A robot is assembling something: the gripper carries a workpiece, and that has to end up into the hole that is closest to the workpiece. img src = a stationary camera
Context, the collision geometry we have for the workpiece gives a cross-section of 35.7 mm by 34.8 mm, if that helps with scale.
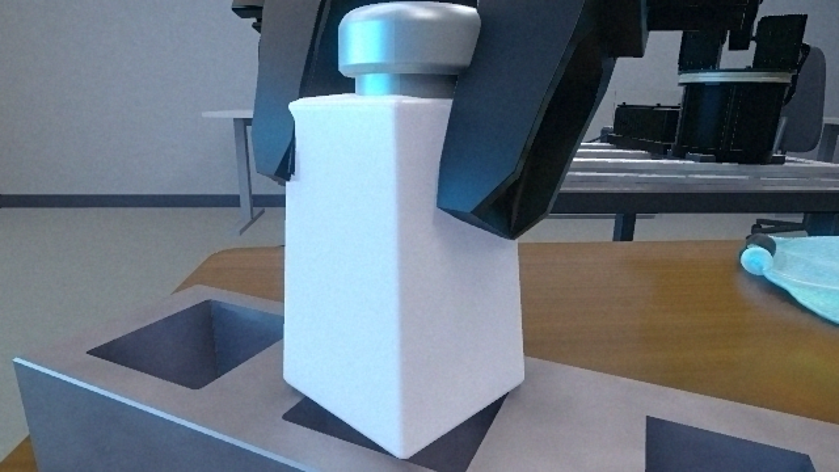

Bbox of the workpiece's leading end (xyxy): [281, 329, 526, 468]
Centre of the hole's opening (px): [409, 392]
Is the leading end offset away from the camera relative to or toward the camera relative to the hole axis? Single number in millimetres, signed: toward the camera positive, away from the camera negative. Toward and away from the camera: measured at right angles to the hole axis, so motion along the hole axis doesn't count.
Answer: -1.9
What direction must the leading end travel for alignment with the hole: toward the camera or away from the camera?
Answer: Toward
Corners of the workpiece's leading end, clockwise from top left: [281, 381], [403, 329], [526, 382], [407, 468]
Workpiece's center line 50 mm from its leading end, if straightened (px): [406, 131]
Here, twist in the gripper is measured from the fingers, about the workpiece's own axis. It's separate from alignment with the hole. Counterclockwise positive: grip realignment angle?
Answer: +13°
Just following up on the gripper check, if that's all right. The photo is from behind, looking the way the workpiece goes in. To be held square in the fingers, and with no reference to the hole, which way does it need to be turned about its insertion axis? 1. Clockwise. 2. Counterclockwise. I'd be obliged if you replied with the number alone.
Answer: 2
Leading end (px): [404, 381]
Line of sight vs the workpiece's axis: 59 degrees
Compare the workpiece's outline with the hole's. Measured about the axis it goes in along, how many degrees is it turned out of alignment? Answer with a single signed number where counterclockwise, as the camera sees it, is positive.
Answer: -19 degrees
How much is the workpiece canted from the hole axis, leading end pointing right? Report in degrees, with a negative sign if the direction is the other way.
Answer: 0
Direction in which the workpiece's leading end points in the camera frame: [-0.01, 0.97, 0.25]
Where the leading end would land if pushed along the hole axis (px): [404, 387]
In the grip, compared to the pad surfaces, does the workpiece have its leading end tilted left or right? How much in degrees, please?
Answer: Right, 3 degrees
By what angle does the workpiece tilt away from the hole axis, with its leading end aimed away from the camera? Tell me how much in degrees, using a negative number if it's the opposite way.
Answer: -1
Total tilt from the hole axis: 1 degree
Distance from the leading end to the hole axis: 2.2 mm
